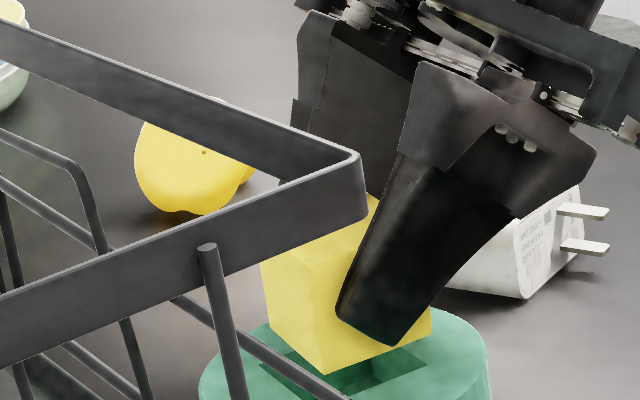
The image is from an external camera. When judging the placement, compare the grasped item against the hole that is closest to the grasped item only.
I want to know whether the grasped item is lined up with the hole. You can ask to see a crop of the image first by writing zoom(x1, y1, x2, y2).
zoom(180, 100, 480, 400)
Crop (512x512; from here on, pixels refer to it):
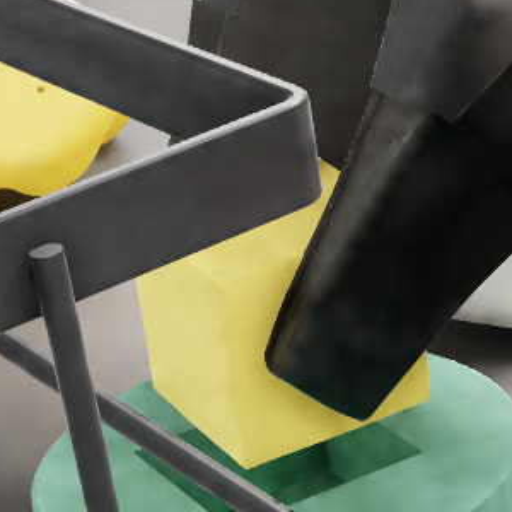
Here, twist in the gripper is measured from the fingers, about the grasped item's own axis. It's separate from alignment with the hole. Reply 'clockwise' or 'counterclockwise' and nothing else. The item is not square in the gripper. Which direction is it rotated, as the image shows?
clockwise
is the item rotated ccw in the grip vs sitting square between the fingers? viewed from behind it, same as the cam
no
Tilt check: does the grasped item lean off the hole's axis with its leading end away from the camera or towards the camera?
away
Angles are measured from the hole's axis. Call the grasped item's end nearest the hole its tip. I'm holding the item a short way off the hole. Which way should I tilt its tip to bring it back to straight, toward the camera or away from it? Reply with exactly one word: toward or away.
toward
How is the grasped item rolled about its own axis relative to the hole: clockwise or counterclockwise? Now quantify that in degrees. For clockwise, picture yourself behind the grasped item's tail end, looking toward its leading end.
1° clockwise
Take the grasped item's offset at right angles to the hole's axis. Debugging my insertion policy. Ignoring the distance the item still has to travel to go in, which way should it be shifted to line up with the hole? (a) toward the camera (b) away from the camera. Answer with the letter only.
a
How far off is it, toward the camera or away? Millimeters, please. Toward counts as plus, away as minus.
-4.7 mm
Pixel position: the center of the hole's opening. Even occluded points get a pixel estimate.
[275, 452]
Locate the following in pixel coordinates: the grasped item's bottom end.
[290, 395]
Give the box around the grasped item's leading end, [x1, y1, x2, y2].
[152, 323, 433, 473]
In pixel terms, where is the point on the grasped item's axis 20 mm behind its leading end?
[275, 288]
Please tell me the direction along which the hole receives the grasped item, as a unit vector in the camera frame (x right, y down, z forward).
[0.15, 0.92, 0.37]
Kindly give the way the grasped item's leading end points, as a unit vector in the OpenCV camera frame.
[0.13, 0.90, 0.42]
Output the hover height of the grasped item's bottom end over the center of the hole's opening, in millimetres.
7.5
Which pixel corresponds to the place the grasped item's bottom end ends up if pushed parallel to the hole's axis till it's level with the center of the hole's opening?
[297, 435]
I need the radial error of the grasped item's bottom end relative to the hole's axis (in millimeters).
6.2
